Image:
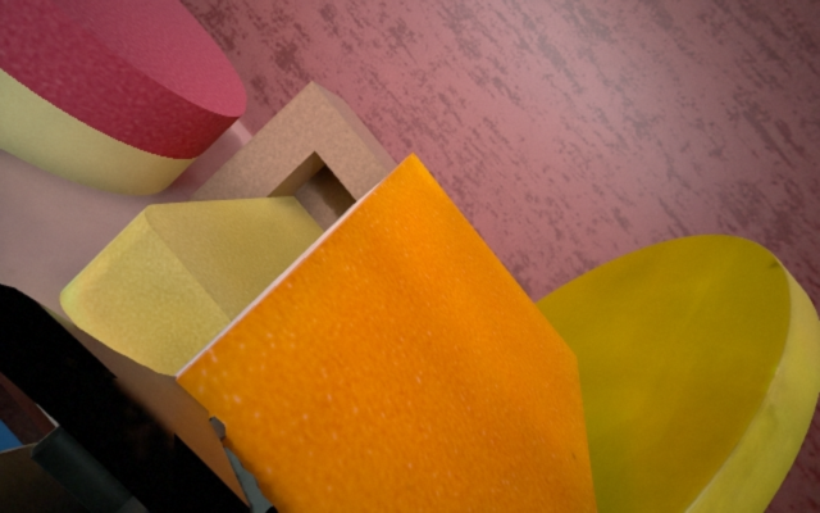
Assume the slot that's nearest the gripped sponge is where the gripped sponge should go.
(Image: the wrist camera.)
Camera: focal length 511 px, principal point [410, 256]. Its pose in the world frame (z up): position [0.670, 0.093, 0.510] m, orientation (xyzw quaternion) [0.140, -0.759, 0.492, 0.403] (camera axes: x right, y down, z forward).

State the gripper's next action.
Tilt the gripped sponge's back end 6.0° right and 14.4° up in the image, pivoting on its leading end. Move the gripped sponge 32.9 mm left and 1.0 mm up in the image. Then slide it straight in.
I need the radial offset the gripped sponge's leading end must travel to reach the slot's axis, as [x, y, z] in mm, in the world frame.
[19.9, -10.1, -24.1]
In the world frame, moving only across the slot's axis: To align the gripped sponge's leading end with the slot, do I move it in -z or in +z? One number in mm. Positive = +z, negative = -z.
-24.1
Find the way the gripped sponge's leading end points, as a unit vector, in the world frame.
[-0.33, -0.91, 0.24]
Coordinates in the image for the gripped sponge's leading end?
[467, 279]
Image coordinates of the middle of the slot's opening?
[362, 261]
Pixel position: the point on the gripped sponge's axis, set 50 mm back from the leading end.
[433, 398]
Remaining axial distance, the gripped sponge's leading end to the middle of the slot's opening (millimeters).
19.6 mm
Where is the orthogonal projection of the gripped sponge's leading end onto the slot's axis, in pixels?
[347, 272]
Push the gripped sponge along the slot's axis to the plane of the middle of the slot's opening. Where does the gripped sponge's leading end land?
[468, 267]
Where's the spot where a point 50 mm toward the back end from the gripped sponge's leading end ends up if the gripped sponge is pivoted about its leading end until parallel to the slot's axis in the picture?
[462, 335]
